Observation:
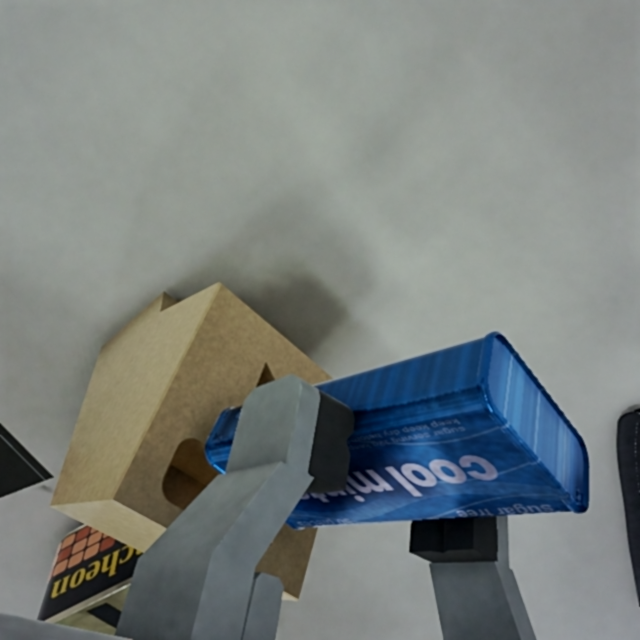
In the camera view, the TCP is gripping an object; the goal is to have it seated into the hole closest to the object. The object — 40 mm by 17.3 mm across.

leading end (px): [264, 469]
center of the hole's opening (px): [227, 496]
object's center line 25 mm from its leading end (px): [331, 458]
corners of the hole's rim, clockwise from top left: [184, 431], [286, 497], [267, 557], [155, 494]
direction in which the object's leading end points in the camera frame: [-0.72, 0.28, 0.64]
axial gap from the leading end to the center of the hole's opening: 13.2 mm
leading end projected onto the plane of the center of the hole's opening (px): [234, 473]
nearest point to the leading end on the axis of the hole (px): [257, 493]
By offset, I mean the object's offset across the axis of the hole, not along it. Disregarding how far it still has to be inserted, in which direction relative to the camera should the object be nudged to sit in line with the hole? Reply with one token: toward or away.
toward
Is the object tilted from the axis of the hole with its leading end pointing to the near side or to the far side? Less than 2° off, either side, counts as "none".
none
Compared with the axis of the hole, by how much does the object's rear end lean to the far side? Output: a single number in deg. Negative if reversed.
1
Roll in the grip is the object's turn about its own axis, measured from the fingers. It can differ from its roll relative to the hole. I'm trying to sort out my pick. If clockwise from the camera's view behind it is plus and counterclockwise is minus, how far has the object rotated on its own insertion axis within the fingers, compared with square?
13°
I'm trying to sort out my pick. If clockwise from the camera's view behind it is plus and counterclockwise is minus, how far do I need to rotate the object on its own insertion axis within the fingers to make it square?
-13°
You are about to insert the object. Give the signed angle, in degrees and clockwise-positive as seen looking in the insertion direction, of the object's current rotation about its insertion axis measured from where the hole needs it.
+5°
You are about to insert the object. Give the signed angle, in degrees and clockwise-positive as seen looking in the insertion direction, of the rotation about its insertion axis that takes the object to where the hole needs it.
-5°
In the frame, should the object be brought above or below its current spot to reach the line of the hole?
Below
